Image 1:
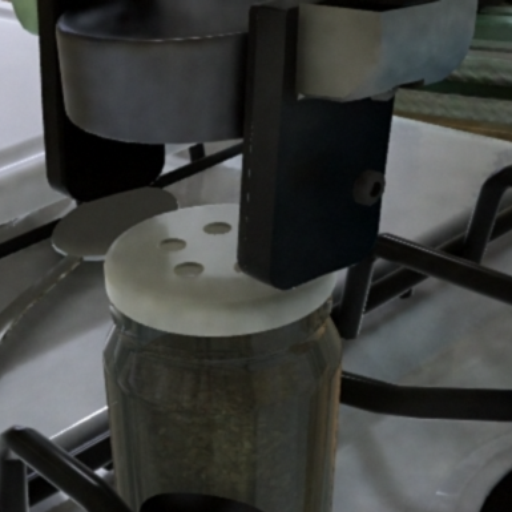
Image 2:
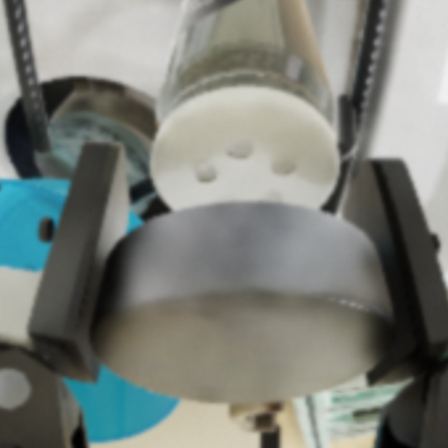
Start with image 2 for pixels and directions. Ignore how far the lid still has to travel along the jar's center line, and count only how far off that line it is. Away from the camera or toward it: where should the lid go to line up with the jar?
Away from it
